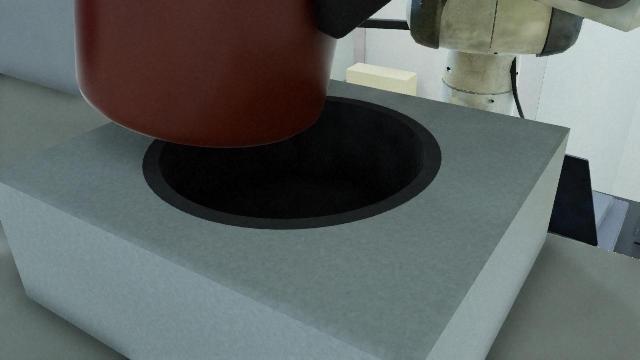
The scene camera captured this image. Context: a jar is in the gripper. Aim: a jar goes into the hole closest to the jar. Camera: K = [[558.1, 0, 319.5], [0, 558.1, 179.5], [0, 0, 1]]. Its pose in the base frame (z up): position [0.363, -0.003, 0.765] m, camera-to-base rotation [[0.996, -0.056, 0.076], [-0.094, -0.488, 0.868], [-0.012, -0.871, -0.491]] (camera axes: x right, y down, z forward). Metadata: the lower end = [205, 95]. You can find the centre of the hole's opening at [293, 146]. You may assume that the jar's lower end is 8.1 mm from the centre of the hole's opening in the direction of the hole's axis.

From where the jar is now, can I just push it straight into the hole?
Not yet. Tilt the jar's upper end 11° left and 3° away from the camera, pivoting on its lower end. Move the jar 24 mm right and 23 mm towards the camera. Then guide it straight in.
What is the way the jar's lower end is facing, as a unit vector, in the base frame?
[-0.19, 0.05, -0.98]
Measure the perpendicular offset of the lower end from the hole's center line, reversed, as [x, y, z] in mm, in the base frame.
[25.2, -22.2, 0.0]
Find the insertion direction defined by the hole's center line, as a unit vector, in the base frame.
[0.00, 0.00, -1.00]
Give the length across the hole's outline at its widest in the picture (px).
266
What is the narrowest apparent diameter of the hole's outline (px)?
119
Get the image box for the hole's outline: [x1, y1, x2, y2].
[158, 99, 424, 218]
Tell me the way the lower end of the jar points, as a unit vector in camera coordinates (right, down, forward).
[-0.18, 0.84, 0.51]
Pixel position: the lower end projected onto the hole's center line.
[292, 120]
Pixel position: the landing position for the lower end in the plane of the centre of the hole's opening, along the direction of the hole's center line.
[208, 119]
